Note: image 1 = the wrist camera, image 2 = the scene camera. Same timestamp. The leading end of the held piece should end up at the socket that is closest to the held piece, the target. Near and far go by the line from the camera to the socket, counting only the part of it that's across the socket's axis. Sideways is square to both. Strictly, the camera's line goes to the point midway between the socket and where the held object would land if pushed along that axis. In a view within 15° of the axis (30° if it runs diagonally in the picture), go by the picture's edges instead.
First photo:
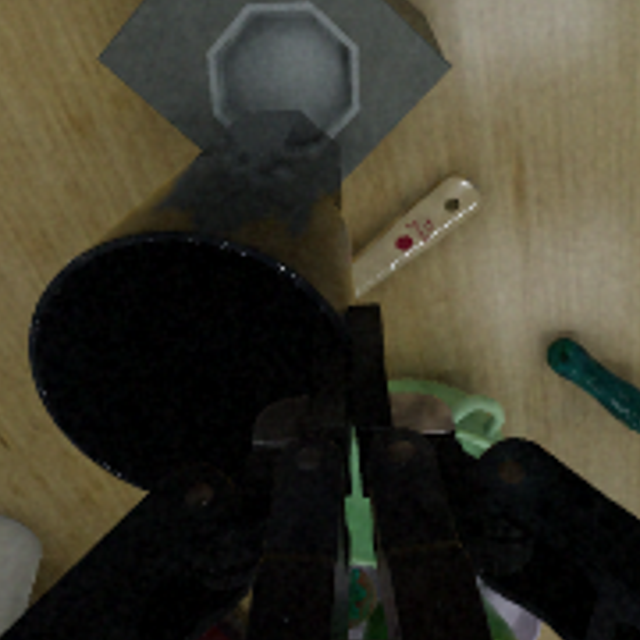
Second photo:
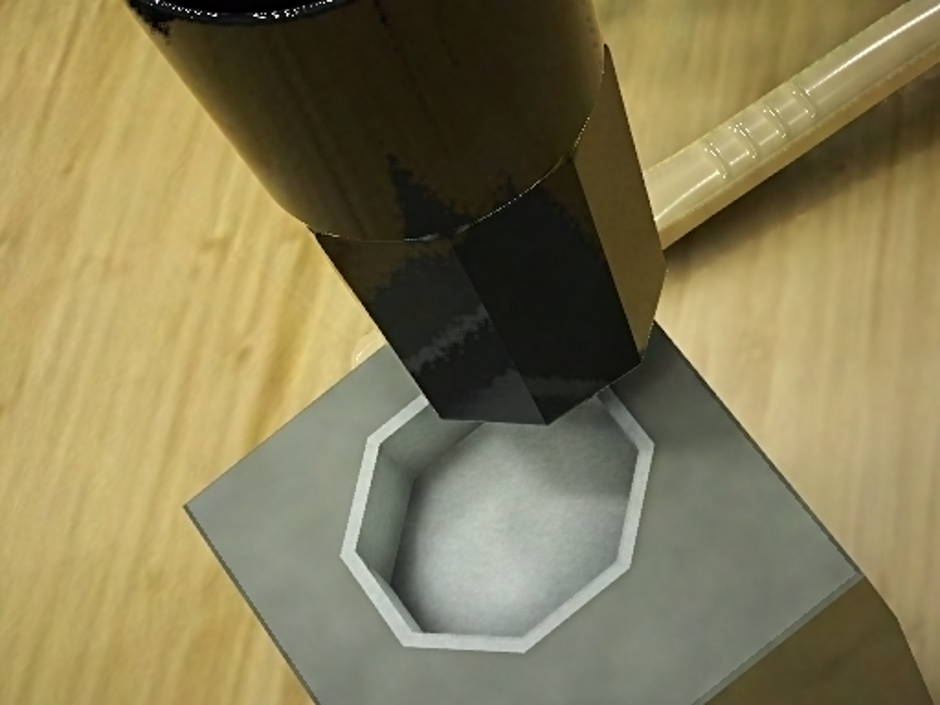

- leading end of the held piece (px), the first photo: [279, 170]
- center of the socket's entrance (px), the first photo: [284, 81]
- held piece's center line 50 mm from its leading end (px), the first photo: [255, 226]
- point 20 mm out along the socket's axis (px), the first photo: [279, 86]
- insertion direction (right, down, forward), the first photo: [0.04, -0.29, 0.96]
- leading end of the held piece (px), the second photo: [529, 314]
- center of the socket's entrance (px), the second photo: [495, 501]
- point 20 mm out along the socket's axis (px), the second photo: [452, 454]
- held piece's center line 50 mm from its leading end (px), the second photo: [451, 148]
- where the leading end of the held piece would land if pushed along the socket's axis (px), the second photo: [547, 337]
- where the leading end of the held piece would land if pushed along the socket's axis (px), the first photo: [281, 165]

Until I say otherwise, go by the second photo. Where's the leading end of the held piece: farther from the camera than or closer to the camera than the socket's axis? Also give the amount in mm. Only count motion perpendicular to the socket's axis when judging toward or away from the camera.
farther, 20.4 mm

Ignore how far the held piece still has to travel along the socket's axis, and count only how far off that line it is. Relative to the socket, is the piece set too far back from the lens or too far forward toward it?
Too far back from the lens, 20.4 mm.

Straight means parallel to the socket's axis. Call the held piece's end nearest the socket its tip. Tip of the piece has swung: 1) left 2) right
1

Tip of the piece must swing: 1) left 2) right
2

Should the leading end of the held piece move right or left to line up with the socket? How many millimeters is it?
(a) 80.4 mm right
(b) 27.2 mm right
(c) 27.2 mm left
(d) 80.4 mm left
c

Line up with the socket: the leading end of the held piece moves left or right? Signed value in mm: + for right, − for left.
-27.2

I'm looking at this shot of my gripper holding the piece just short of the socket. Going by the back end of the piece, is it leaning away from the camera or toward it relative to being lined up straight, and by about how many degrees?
Away from the camera, 3°

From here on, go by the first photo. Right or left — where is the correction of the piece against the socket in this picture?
Right
